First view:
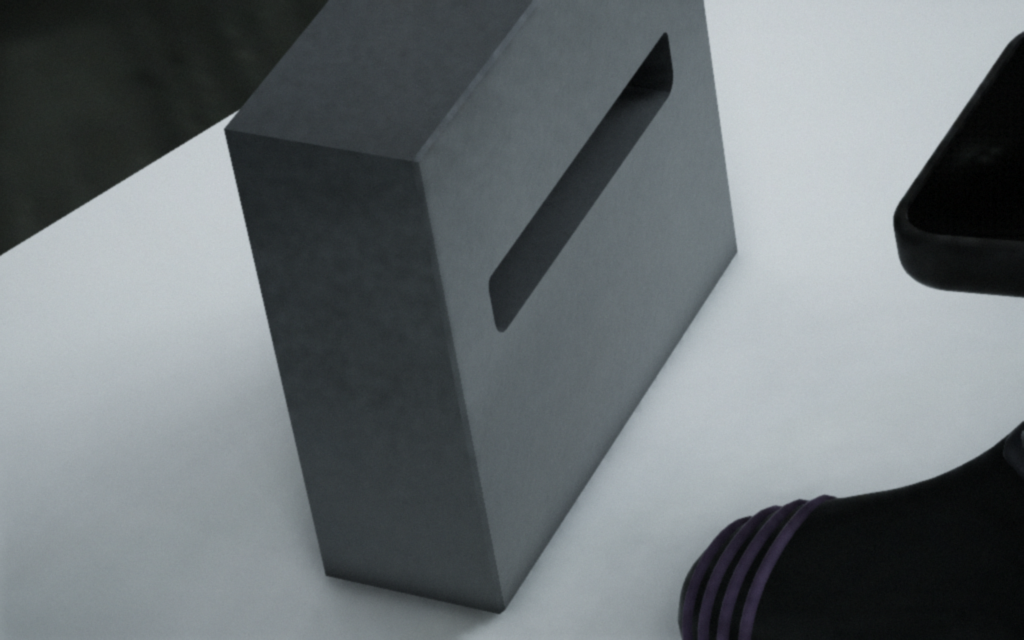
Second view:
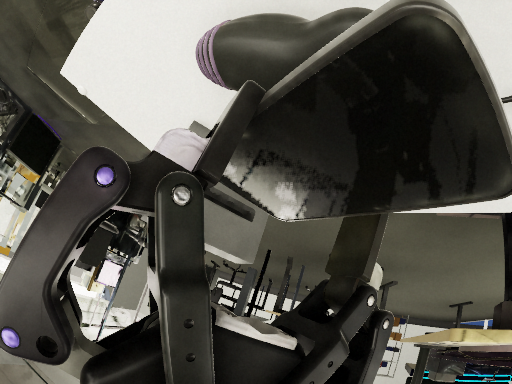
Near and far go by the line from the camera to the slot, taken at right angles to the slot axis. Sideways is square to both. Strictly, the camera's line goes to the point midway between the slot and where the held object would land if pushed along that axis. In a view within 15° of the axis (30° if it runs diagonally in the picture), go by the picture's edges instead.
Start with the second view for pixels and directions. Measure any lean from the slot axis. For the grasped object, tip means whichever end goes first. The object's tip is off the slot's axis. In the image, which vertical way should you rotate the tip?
Down
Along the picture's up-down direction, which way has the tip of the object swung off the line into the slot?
Upward
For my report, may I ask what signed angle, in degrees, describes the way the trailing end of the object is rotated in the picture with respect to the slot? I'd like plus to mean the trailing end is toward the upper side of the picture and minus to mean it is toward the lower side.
-3°
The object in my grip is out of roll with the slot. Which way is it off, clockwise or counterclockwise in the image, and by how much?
Clockwise, by 4°.
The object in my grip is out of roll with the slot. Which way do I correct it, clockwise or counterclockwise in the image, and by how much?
Counterclockwise, by 4°.
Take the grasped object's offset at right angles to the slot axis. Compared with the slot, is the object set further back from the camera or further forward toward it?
Further forward
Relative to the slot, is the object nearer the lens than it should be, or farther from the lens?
Nearer
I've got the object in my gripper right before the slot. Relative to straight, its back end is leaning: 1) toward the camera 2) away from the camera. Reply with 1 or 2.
1
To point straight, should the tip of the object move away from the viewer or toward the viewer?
toward
